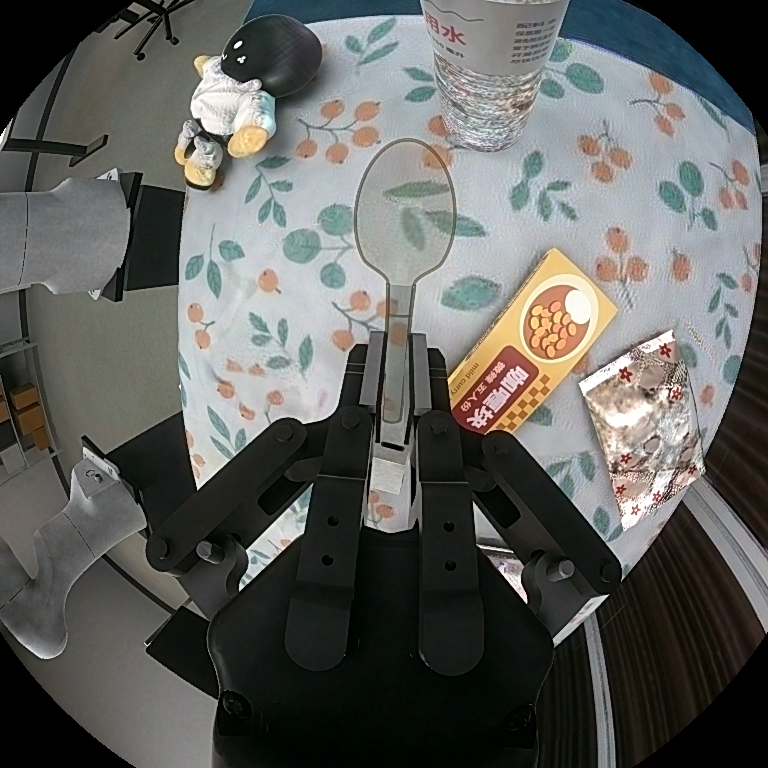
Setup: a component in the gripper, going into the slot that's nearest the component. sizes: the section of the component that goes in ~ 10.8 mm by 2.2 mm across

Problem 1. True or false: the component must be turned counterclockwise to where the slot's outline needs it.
False

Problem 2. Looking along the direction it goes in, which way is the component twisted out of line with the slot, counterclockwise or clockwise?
It's twisted 13° counterclockwise out of line.

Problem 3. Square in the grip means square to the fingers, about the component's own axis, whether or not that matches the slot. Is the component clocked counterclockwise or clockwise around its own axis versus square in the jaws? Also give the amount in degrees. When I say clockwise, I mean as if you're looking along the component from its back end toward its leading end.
0°

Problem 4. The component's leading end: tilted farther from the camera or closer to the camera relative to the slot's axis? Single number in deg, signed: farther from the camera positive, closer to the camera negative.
1
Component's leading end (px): (391, 423)
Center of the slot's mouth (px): (392, 446)
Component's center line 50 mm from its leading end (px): (396, 358)
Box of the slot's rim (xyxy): [382, 442, 402, 450]
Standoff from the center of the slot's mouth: 22.3 mm
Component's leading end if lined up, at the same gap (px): (394, 426)
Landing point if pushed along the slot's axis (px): (389, 443)
